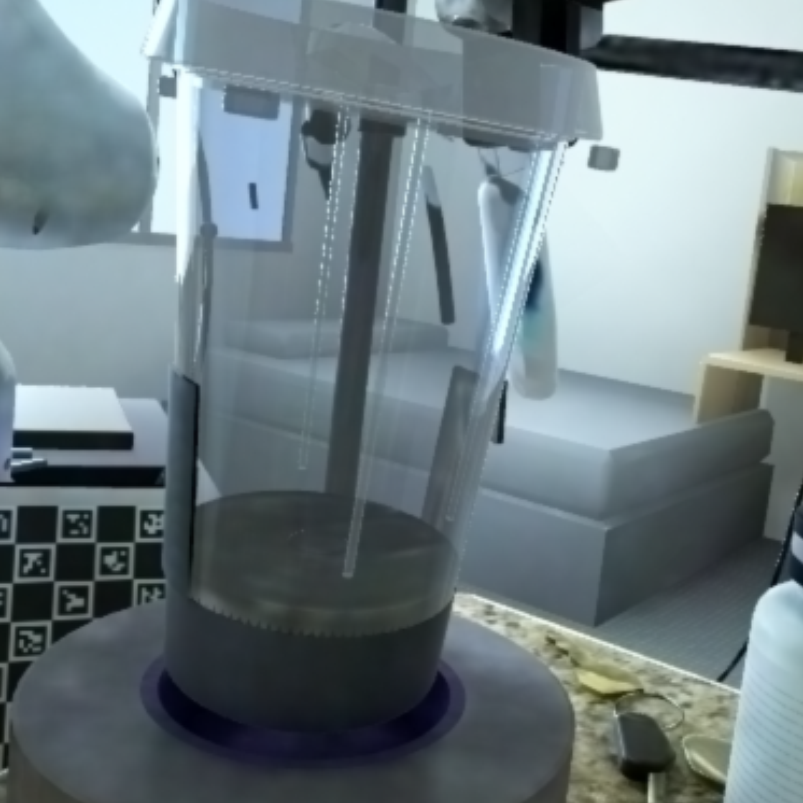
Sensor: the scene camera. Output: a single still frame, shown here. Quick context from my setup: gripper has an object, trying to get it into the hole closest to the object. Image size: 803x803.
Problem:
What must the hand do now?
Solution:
Tilt the object's rear end 2° left and 5° to the far side, pivoting on its bottom. Shift the object 2 mm right and 2 mm to the near side. Then slide it straight in.
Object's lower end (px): (302, 656)
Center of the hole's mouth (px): (307, 683)
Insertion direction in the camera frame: [-0.11, 0.98, 0.14]
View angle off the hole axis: 64°
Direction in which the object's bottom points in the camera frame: [-0.16, 0.96, 0.22]
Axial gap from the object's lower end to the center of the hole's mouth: 6 mm
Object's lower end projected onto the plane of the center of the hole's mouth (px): (300, 679)
